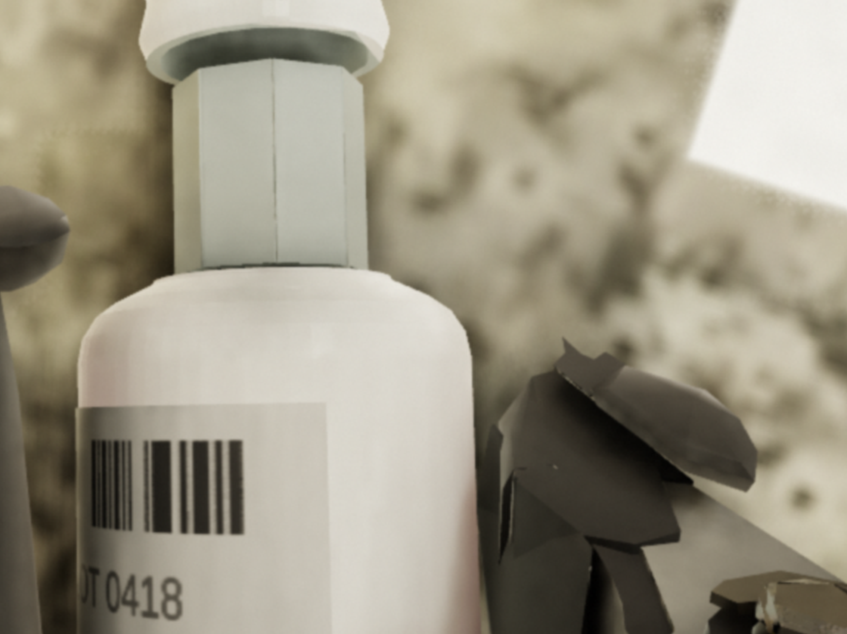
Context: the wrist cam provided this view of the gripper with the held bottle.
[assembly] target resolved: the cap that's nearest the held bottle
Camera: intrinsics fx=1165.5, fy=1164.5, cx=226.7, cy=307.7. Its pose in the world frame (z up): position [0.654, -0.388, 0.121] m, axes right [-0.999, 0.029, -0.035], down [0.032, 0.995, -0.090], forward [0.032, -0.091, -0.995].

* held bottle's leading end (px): (267, 87)
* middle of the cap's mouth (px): (264, 61)
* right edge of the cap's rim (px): (371, 57)
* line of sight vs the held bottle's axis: 74 degrees
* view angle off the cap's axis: 73 degrees
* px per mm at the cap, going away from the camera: 3.6
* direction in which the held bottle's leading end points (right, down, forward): [-0.02, -1.00, 0.09]
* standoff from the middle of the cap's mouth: 2 mm
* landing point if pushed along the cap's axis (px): (267, 67)
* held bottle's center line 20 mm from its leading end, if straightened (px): (275, 321)
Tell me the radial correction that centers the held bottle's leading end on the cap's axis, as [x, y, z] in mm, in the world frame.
[0.2, 0.0, 1.8]
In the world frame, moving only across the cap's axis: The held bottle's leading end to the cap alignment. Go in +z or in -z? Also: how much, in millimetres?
2 mm +z
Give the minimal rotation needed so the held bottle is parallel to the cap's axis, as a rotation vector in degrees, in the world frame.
[0, 0, 1]
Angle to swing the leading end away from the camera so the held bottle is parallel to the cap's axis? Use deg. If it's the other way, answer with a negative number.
0
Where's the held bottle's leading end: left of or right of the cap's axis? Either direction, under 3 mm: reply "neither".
neither
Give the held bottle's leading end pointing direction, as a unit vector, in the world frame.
[-0.01, -1.00, 0.00]
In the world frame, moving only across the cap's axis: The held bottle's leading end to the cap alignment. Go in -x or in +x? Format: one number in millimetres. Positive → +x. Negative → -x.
0
